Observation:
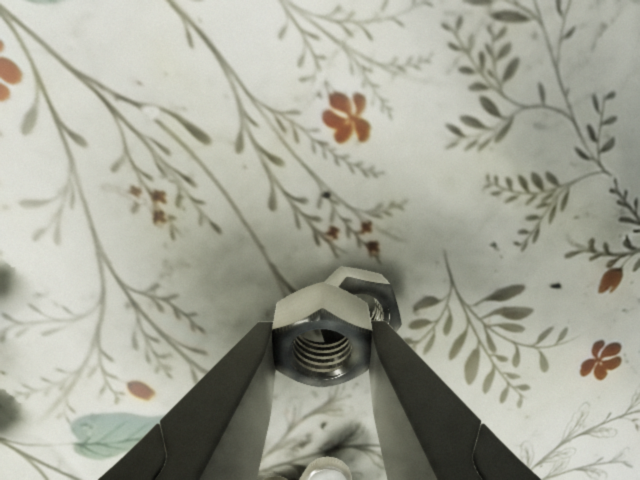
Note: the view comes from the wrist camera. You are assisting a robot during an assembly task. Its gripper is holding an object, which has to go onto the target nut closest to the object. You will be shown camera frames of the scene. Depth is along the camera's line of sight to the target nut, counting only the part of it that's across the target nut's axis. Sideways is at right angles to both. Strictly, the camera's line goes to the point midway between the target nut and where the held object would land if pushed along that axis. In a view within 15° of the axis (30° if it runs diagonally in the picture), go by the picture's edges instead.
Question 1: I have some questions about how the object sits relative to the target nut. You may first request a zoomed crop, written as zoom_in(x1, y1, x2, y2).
zoom_in(230, 170, 510, 450)
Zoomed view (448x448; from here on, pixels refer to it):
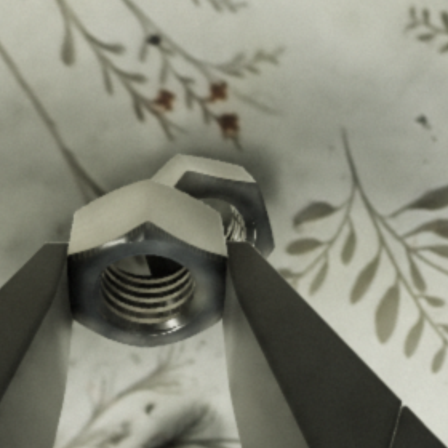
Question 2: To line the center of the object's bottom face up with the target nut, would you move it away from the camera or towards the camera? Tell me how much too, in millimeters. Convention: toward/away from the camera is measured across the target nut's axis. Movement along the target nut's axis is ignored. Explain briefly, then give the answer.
Leading end at (147, 238), target nut at (208, 240)
Gap along the axis ≈ 4.2 mm
Pushed straight on, it lands at (143, 228)
Its miss has a component of 36.8 px towards the camera
Scale that way ≈ 5.23 px/mm
Offset = 36.8 / 5.23 = 7.0 mm
Answer: 7.0 mm away
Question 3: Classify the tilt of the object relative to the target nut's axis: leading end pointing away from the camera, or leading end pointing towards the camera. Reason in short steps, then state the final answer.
Leading end at (147, 238)
10 mm back along its center line: (147, 285)
If it were straight, that would be at (156, 269)
The difference has a component of 13.1 px away from the camera
At about 6.06 px/mm, that's 13.1 / 6.06 = 2.2 mm
Its back end leans asin(2.2 / 10) = 13° that way, so its leading end points towards the camera
Answer: towards
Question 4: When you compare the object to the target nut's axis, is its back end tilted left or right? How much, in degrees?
13 deg left
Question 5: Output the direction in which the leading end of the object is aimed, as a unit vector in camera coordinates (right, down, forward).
[0.01, -0.49, 0.87]
